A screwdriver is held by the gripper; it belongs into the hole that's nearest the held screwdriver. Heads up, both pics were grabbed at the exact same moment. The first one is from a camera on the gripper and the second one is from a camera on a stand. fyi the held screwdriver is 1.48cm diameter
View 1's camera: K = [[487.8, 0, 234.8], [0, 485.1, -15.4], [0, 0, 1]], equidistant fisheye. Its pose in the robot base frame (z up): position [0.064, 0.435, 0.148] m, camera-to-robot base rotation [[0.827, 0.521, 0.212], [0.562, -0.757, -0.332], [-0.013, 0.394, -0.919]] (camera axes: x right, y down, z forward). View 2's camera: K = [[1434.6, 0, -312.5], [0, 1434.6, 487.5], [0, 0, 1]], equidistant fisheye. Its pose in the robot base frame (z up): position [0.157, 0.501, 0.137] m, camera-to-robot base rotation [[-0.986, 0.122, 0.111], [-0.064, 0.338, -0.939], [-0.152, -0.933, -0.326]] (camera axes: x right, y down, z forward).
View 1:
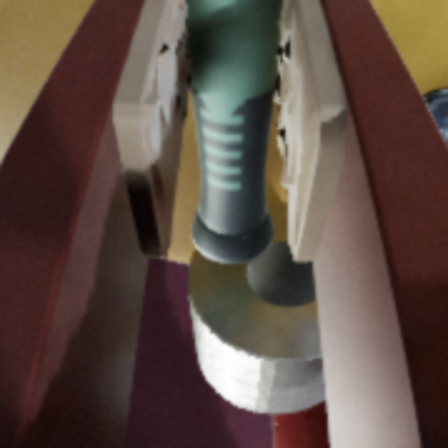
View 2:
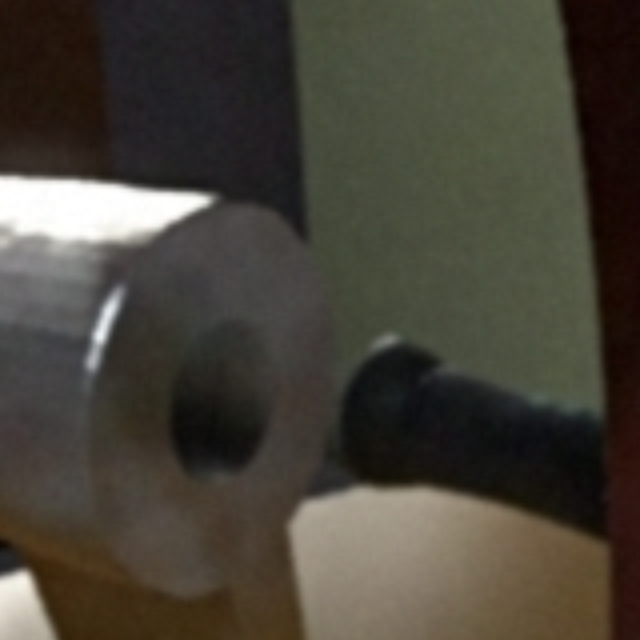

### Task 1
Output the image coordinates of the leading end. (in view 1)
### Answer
x=232, y=239
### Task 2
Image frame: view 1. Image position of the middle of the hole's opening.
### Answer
x=288, y=272
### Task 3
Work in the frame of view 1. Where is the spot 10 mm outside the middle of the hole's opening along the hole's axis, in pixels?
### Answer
x=293, y=244
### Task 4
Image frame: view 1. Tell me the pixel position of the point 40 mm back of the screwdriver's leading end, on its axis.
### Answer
x=234, y=53
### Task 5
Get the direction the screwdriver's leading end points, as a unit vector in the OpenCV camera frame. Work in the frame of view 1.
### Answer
[-0.01, 0.94, 0.35]
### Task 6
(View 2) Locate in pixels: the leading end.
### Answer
x=365, y=407
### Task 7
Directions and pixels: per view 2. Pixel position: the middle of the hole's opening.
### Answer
x=224, y=403
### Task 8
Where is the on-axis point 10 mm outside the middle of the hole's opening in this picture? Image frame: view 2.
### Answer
x=305, y=421
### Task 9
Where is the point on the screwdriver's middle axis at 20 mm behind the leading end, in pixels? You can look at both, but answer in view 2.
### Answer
x=538, y=456
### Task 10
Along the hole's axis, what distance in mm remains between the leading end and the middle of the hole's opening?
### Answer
9.4 mm
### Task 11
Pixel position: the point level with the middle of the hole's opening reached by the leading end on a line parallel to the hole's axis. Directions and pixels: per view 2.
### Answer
x=291, y=391
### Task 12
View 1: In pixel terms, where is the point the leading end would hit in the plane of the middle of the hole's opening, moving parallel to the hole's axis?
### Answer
x=232, y=266
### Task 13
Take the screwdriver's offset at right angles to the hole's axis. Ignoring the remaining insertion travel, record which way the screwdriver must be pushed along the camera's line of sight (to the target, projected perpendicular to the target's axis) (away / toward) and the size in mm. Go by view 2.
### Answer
Toward, 10.8 mm
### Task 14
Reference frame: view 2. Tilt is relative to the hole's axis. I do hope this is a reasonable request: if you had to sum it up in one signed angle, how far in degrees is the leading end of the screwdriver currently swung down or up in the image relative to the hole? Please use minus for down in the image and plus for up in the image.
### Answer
+3°
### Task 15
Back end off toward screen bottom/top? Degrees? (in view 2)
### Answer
Toward screen bottom, 3°
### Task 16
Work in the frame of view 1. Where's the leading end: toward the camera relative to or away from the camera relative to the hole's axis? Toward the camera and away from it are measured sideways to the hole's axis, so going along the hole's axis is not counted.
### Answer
Away
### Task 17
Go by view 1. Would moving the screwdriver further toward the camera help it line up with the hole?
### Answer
Yes
